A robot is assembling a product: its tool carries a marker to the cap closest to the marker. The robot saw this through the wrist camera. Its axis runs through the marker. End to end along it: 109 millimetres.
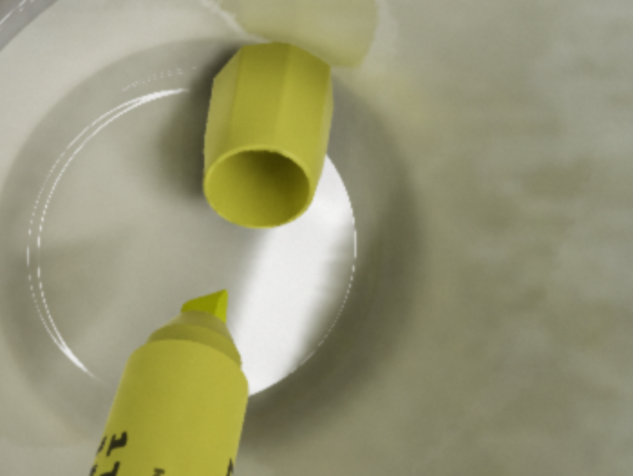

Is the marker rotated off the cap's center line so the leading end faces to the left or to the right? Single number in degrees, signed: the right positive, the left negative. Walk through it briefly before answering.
Leading end at [213, 291]
20 mm back along its center line: [183, 406]
If it were straight, that would be at [192, 410]
The difference has a component of 9.5 px to the left
At about 8.13 px/mm, that's 9.5 / 8.13 = 1.2 mm
Its back end leans asin(1.2 / 20) = 3° that way, so its leading end points to the right
=> 3
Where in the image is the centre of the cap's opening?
[258, 189]
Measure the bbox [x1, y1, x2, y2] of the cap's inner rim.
[207, 149, 310, 226]
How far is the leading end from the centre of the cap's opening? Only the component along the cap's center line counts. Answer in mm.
21.2 mm
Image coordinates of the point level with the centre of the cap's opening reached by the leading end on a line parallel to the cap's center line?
[232, 186]
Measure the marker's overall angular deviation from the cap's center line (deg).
4
